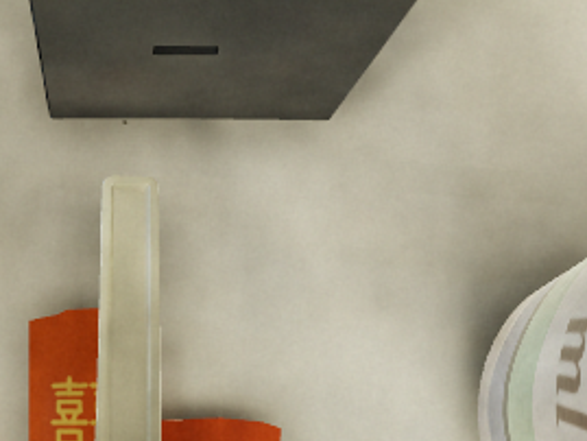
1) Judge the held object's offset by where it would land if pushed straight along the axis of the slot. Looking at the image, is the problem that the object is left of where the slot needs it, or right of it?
It's left of it.
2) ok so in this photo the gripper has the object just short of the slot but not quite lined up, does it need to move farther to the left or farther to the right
farther to the right
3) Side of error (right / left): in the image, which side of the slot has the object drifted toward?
Left
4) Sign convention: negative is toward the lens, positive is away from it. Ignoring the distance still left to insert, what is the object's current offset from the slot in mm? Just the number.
1.8
